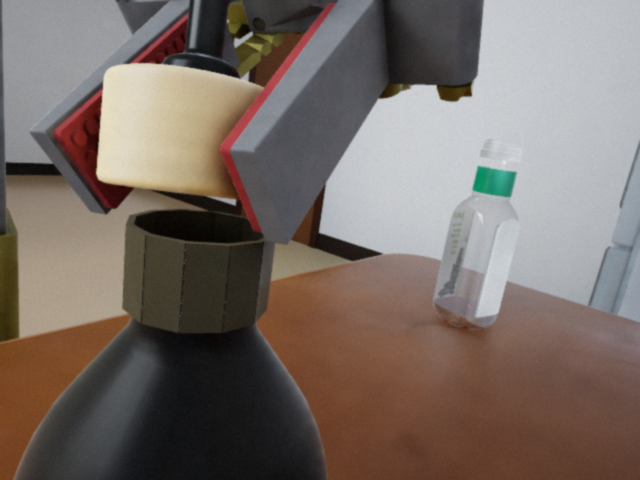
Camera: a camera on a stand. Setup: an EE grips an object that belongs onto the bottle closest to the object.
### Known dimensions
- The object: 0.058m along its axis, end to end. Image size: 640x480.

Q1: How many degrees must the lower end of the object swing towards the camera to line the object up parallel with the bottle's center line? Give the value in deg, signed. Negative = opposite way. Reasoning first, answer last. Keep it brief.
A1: Lower end at [190, 192]
30 mm back along its center line: [204, 51]
If it were straight, that would be at [202, 46]
The difference has a component of 2.8 px away from the camera
At about 0.62 px/mm, that's 2.8 / 0.62 = 4.5 mm
Its upper end leans asin(4.5 / 30) = 9° that way, so its lower end points towards the camera
Final answer: -9
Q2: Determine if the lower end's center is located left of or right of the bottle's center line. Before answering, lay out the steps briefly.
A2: Lower end at [190, 192], bottle at [204, 224]
Gap along the axis ≈ 6.5 mm
Pushed straight on, it lands at [188, 221]
Its miss has a component of 15.6 px left
Scale that way ≈ 4.7 px/mm
Offset = 15.6 / 4.7 = 3.3 mm
Final answer: Left
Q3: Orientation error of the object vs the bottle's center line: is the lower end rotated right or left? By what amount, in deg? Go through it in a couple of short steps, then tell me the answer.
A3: Lower end at [190, 192]
30 mm back along its center line: [204, 51]
If it were straight, that would be at [202, 46]
The difference has a component of 2.6 px right
At about 5.04 px/mm, that's 2.6 / 5.04 = 0.5 mm
Its upper end leans asin(0.5 / 30) = 1° that way, so its lower end points left
Final answer: 1° left
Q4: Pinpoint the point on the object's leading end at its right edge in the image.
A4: [275, 202]
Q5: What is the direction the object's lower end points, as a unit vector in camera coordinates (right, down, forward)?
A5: [-0.12, 0.99, 0.09]
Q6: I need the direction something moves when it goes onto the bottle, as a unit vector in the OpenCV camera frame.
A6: [-0.14, 0.96, 0.24]
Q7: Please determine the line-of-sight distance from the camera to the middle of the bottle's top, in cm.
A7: 10.3 cm
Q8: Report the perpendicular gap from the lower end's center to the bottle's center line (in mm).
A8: 3.9
